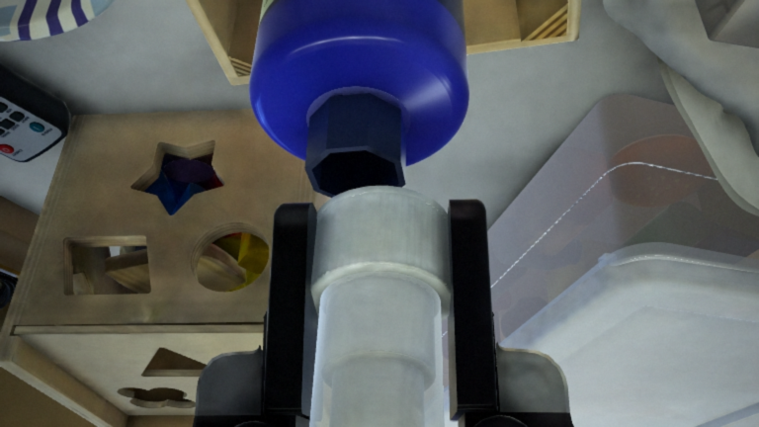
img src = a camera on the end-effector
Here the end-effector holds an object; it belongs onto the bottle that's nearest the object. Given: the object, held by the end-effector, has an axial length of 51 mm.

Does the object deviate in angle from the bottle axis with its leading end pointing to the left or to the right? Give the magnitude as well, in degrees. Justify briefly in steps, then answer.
Leading end at [382, 230]
30 mm back along its center line: [378, 368]
If it were straight, that would be at [379, 376]
The difference has a component of 1.8 px to the left
At about 5.73 px/mm, that's 1.8 / 5.73 = 0.3 mm
Its back end leans asin(0.3 / 30) = 1° that way, so its leading end points to the right
=> 1° right
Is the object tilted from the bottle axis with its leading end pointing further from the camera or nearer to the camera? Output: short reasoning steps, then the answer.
Leading end at [382, 230]
30 mm back along its center line: [378, 368]
If it were straight, that would be at [379, 376]
The difference has a component of 6.2 px nearer to the camera
At about 1.93 px/mm, that's 6.2 / 1.93 = 3.2 mm
Its back end leans asin(3.2 / 30) = 6° that way, so its leading end points further from the camera
=> Further
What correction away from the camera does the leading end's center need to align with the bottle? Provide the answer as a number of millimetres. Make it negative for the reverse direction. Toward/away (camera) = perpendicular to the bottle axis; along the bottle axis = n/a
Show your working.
Leading end at [382, 230], bottle at [356, 176]
Gap along the axis ≈ 15.2 mm
Pushed straight on, it lands at [383, 168]
Its miss has a component of 8.7 px nearer to the camera
Scale that way ≈ 2.73 px/mm
Offset = 8.7 / 2.73 = 3.2 mm
=> +3.2
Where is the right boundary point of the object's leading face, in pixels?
[451, 232]
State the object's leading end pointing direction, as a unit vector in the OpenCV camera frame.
[0.02, -0.78, 0.62]
